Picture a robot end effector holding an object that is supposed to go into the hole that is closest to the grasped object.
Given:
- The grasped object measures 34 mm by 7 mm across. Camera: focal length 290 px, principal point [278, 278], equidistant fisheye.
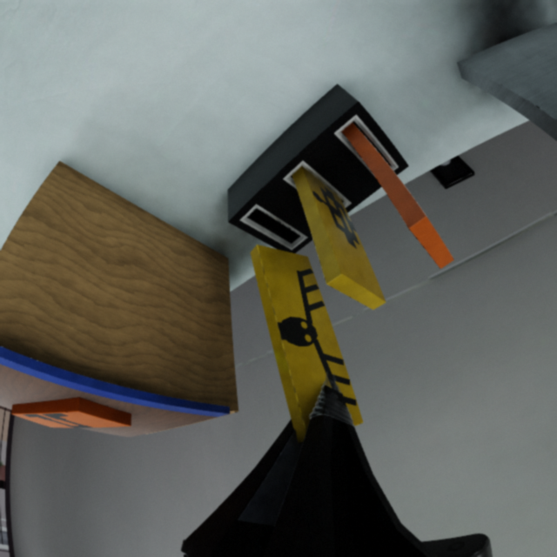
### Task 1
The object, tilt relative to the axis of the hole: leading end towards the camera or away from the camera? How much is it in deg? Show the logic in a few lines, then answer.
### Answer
If it were straight, the object would be seen about 48° from end-on
It's seen about 56° from end-on
Its tail end leans 56 - 48 = 8° away from the camera, so its leading end points towards the camera
So: Towards, 8°
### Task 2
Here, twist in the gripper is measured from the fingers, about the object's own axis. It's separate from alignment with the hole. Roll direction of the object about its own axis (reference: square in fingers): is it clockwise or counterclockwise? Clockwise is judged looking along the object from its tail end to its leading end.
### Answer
Counterclockwise
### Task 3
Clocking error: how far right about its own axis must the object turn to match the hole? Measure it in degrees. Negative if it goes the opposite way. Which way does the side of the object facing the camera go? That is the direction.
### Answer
10
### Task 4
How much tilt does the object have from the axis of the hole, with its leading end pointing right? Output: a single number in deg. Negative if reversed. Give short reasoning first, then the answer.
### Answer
Leading end at [280, 254]
50 mm back along its center line: [306, 342]
If it were straight, that would be at [297, 340]
The difference has a component of 9.5 px right
At about 2.28 px/mm, that's 9.5 / 2.28 = 4.2 mm
Its tail end leans asin(4.2 / 50) = 5° that way, so its leading end points left
So: -5
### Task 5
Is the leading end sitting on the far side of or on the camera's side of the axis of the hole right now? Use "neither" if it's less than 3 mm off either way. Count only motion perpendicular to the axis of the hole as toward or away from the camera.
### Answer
neither
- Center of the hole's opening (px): [275, 229]
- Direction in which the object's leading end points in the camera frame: [-0.24, -0.83, 0.50]
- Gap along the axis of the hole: 19.7 mm
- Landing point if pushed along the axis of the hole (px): [275, 229]
